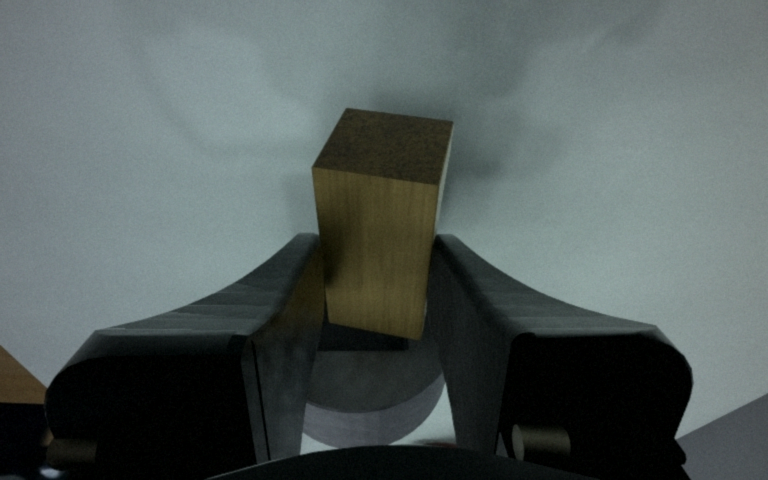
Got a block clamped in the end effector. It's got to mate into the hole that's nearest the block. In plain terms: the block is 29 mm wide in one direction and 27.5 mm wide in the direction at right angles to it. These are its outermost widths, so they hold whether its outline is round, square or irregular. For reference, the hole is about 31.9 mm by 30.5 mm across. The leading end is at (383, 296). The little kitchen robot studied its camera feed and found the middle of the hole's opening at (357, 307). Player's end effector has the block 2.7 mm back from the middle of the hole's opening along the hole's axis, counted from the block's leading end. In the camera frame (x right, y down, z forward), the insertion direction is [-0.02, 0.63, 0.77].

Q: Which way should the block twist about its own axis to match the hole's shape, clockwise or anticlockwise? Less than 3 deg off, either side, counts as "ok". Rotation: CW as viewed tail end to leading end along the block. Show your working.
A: Across its leading end, its midline runs from (340, 288) to (427, 305)
Matched to the hole, that would run from (339, 297) to (428, 296)
So it's rolled about 14° clockwise
Final answer: Anticlockwise
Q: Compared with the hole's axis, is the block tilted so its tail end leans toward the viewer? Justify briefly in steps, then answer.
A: Leading end at (383, 296)
50 mm back along its center line: (386, 170)
If it were straight, that would be at (388, 185)
The difference has a component of 15.8 px away from the viewer
At about 2.8 px/mm, that's 15.8 / 2.8 = 5.6 mm
Its tail end leans asin(5.6 / 50) = 6° that way, so its leading end points toward the viewer
Final answer: No
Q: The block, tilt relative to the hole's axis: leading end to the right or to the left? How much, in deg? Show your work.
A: Leading end at (383, 296)
50 mm back along its center line: (386, 170)
If it were straight, that would be at (388, 185)
The difference has a component of 1.3 px to the left
At about 4.05 px/mm, that's 1.3 / 4.05 = 0.3 mm
Its tail end leans asin(0.3 / 50) = 0° that way
Final answer: 0 deg
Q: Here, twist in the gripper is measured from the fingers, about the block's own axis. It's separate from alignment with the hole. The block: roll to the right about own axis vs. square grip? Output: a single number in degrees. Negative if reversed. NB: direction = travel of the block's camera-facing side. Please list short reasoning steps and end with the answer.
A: Across its leading end, its midline runs from (340, 288) to (427, 305)
Square in the fingers, that would run from (339, 297) to (428, 296)
So it's rolled about 14° to the left
Final answer: -14
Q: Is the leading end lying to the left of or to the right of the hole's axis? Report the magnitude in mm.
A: 8.6 mm right
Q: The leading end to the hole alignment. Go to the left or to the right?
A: Left
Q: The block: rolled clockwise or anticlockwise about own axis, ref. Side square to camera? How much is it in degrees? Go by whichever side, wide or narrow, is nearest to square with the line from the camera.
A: 12 deg clockwise
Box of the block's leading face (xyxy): [328, 259, 434, 340]
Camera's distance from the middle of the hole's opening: 15.4 cm
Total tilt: 6 deg
